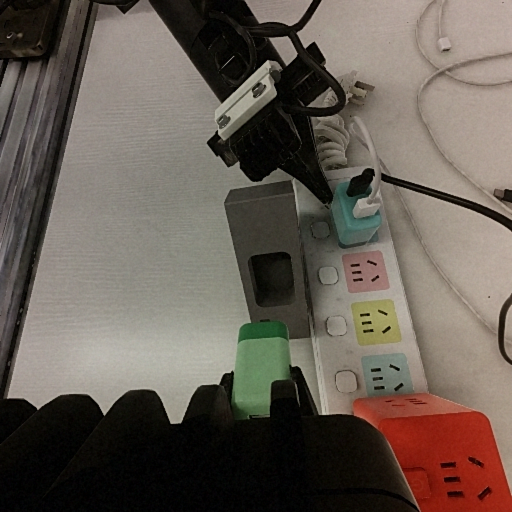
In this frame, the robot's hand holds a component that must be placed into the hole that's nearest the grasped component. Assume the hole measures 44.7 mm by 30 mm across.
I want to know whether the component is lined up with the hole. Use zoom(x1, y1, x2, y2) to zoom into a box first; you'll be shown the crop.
zoom(110, 250, 350, 490)
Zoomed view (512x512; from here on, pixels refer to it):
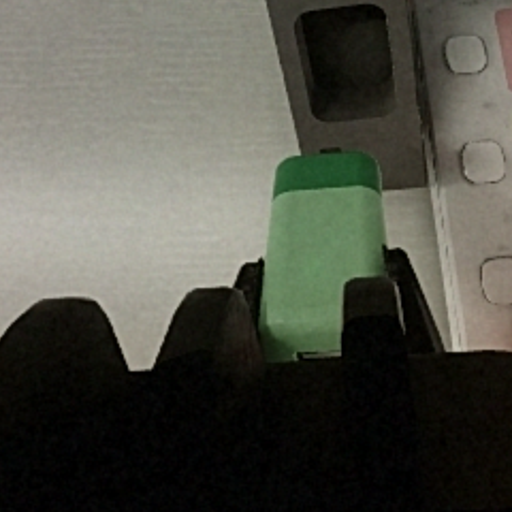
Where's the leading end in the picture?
(333, 166)
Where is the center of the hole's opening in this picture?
(347, 66)
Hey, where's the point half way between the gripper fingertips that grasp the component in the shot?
(327, 273)
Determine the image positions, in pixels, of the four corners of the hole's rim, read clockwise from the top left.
(290, 13), (384, 1), (399, 115), (313, 124)
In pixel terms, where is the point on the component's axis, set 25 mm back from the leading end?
(333, 237)
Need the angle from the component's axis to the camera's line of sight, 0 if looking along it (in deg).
43
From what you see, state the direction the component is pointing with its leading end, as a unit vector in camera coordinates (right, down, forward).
[0.03, -0.48, 0.88]
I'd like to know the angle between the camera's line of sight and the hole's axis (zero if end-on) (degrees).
33
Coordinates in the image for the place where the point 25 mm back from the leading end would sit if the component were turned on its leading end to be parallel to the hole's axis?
(332, 236)
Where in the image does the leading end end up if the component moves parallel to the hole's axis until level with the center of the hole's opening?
(334, 89)
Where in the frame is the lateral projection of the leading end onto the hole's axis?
(348, 141)
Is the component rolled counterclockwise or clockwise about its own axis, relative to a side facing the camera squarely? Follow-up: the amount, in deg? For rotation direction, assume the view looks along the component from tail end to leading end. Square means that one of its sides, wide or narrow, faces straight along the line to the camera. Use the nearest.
6° counterclockwise
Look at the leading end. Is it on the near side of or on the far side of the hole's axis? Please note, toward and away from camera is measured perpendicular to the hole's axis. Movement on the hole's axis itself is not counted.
far side
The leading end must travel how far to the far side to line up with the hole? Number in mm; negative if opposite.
-9.4
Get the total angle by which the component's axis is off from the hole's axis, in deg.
1
